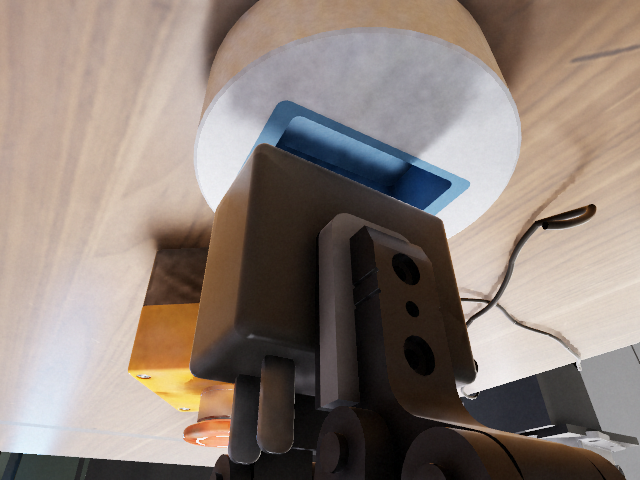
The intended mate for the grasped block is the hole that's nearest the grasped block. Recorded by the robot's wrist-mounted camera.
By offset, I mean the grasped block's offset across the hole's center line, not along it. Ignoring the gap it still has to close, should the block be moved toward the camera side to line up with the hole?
No
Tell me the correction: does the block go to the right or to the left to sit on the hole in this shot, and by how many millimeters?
To the right, 7.3 millimeters
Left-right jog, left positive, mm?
-7.3 mm
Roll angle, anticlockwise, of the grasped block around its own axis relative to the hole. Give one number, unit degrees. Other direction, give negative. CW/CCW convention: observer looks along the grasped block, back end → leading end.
-2
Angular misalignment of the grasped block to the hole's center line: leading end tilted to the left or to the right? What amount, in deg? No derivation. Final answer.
1° right
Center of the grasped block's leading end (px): (332, 211)
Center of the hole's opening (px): (354, 182)
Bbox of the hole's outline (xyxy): [252, 113, 455, 232]
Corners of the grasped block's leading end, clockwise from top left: (260, 135), (444, 216), (380, 263), (215, 206)
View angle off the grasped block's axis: 51°
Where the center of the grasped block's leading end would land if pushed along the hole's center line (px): (329, 157)
